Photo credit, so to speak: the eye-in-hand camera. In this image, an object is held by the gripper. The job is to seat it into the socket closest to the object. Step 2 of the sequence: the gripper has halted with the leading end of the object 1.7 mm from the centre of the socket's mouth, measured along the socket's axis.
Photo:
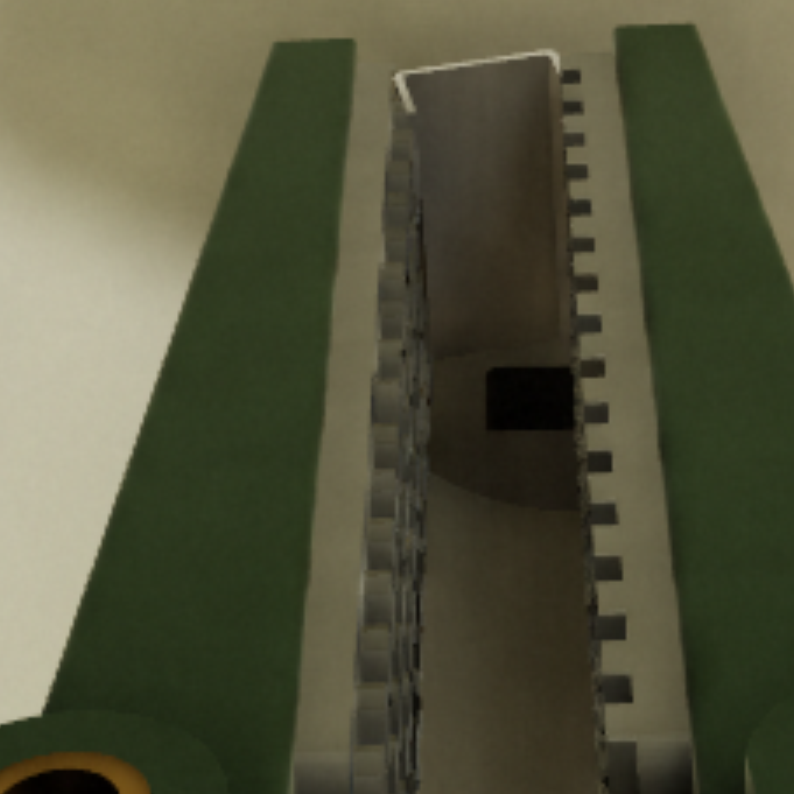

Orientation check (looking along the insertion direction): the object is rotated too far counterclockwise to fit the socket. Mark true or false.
True
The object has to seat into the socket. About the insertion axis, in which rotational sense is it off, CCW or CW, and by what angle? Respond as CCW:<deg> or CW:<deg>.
CCW:12
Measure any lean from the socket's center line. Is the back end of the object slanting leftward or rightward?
It slants leftward.
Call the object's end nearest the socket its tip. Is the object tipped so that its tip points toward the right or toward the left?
Its tip points toward the right.
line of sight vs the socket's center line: 57°
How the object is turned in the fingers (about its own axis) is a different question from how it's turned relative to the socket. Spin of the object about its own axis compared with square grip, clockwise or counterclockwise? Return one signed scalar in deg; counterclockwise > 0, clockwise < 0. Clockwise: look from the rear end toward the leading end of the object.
11
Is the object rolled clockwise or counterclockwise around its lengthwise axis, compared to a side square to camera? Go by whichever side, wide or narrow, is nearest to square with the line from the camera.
counterclockwise
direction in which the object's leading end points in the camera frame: [0.03, 0.87, 0.50]
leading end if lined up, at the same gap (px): [584, 372]
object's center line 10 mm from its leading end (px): [490, 225]
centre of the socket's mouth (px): [584, 397]
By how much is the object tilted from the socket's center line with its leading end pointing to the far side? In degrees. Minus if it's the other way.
3
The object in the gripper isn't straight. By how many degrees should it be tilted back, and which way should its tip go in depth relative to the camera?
3°, tip toward the camera
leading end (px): [498, 368]
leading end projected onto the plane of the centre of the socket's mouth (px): [498, 393]
